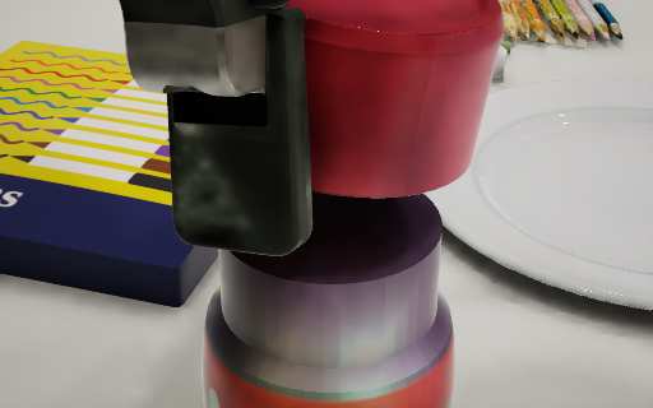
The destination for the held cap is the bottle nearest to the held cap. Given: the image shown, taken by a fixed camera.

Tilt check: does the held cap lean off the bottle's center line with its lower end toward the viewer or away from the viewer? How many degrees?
Toward, 2°
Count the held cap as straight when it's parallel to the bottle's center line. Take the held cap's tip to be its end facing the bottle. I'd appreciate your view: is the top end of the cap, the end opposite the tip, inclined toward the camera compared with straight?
No
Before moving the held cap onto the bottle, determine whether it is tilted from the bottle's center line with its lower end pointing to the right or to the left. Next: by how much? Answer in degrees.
Left, 8°
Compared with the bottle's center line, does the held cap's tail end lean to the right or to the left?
Right
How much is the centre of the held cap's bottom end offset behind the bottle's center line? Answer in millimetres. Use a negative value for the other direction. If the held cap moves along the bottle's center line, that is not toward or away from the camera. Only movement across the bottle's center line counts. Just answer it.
+0.1
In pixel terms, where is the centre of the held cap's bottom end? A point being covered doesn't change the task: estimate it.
[331, 128]
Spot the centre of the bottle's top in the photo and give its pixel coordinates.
[330, 218]
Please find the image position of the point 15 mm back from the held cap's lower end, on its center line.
[344, 49]
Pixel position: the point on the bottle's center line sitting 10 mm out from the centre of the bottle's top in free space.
[331, 171]
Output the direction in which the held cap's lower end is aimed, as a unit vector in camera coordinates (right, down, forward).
[-0.15, 0.88, 0.46]
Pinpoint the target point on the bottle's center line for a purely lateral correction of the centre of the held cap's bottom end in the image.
[331, 129]
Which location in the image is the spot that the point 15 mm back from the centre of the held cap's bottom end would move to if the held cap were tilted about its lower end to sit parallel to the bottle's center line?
[332, 49]
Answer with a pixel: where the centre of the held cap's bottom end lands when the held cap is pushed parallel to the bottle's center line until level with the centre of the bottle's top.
[329, 218]
